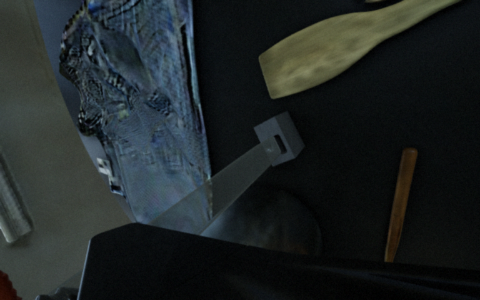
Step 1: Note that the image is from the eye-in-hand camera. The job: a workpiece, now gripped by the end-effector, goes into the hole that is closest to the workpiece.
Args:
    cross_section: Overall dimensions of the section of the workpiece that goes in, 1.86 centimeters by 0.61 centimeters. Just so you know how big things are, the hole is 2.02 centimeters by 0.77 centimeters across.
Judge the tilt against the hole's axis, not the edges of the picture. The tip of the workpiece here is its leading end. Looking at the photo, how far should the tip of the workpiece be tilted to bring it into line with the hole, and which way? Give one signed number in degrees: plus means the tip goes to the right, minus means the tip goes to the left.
4°

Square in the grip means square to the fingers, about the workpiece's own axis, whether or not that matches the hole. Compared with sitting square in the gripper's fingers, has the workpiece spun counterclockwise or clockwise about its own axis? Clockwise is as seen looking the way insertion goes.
counterclockwise

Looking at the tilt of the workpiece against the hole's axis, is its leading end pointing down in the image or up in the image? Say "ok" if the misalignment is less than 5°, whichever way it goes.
ok

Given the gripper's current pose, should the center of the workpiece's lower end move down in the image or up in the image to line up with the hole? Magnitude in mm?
down, 1.4 mm
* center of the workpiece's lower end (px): (275, 145)
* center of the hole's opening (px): (279, 144)
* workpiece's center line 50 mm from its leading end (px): (257, 159)
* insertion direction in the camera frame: [0.47, -0.28, 0.84]
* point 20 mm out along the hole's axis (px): (272, 150)
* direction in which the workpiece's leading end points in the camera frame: [0.41, -0.23, 0.88]
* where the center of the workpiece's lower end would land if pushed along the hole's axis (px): (278, 142)
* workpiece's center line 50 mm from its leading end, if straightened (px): (252, 163)
